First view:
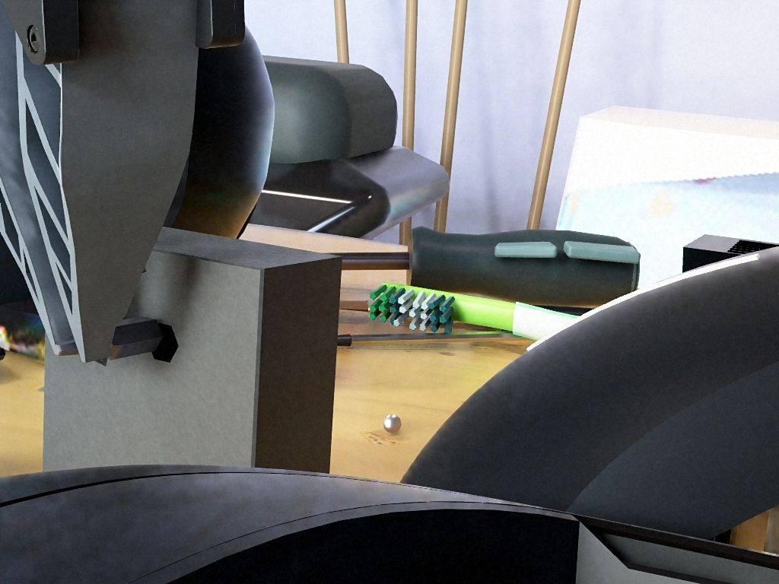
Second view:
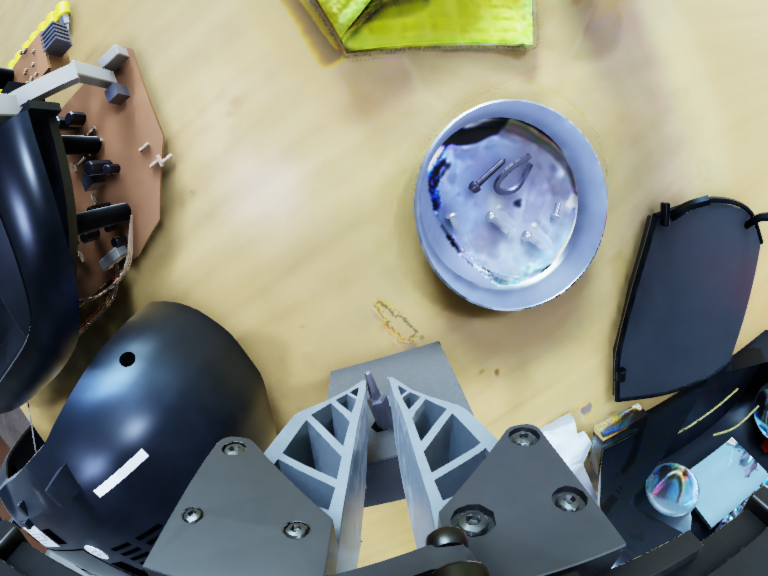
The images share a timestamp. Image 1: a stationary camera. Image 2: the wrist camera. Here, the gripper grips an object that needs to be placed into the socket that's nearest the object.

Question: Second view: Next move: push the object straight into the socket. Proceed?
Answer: No. Move the object 2.1 mm left and 1.9 mm away from the camera. Then slide it straight in.
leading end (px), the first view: (151, 333)
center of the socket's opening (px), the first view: (162, 342)
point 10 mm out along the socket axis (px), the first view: (125, 350)
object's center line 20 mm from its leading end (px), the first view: (76, 347)
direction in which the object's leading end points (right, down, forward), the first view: [0.52, -0.10, 0.85]
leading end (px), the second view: (387, 424)
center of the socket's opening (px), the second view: (381, 424)
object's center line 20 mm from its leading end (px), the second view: (370, 383)
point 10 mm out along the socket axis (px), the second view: (373, 404)
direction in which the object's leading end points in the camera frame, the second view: [0.30, 0.89, 0.33]
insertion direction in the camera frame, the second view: [0.27, 0.91, 0.32]
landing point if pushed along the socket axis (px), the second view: (388, 425)
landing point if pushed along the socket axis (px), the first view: (153, 332)
